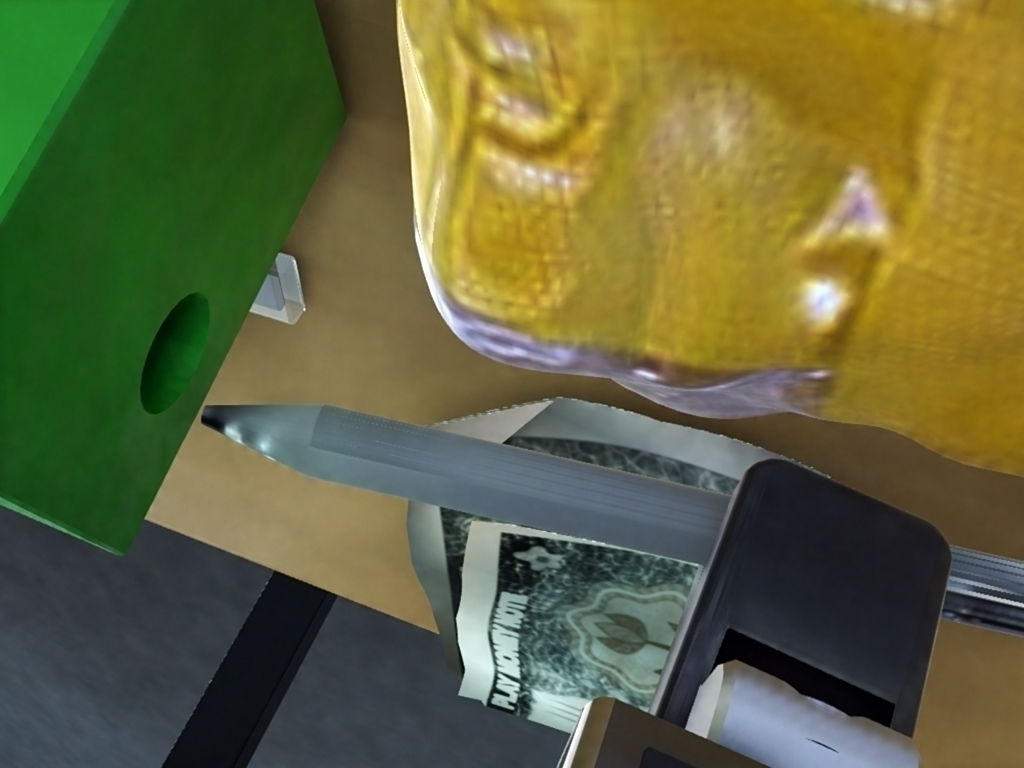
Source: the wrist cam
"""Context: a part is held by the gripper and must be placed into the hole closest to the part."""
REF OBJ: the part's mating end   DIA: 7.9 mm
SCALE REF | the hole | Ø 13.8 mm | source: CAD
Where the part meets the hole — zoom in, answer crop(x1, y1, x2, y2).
crop(20, 80, 550, 610)
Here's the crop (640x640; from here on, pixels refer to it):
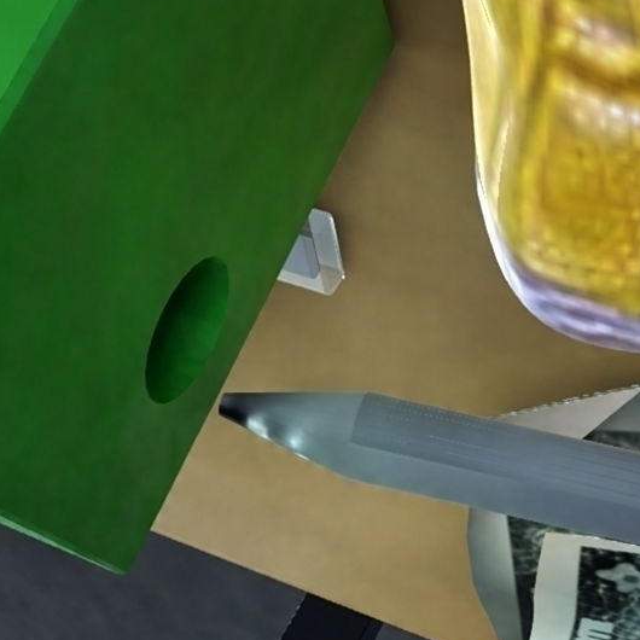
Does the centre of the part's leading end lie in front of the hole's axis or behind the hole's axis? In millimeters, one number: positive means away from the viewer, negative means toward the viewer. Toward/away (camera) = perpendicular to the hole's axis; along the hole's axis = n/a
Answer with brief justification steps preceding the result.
Leading end at (222, 404), hole at (188, 331)
Gap along the axis ≈ 5.4 mm
Pushed straight in, it lands at (166, 381)
Its miss has a component of 0.9 px toward the viewer
Scale that way ≈ 4.44 px/mm
Offset = 0.9 / 4.44 = 0.2 mm
Final answer: -0.2
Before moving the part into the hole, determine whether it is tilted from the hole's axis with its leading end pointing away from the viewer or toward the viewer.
toward
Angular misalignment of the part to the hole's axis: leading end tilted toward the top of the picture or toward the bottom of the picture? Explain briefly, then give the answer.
Leading end at (222, 404)
30 mm back along its center line: (564, 479)
If it were straight, that would be at (544, 536)
The difference has a component of 60.3 px toward the top of the picture
At about 11.91 px/mm, that's 60.3 / 11.91 = 5.1 mm
Its tail end leans asin(5.1 / 30) = 10° that way, so its leading end points toward the bottom of the picture
Final answer: down
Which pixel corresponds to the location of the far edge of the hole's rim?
(215, 343)
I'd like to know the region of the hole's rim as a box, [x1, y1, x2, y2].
[145, 256, 229, 404]
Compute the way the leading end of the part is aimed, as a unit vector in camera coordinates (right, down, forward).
[-0.98, -0.21, 0.00]
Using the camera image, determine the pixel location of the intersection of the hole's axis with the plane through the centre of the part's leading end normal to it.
(244, 353)
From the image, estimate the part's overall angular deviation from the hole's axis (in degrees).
11
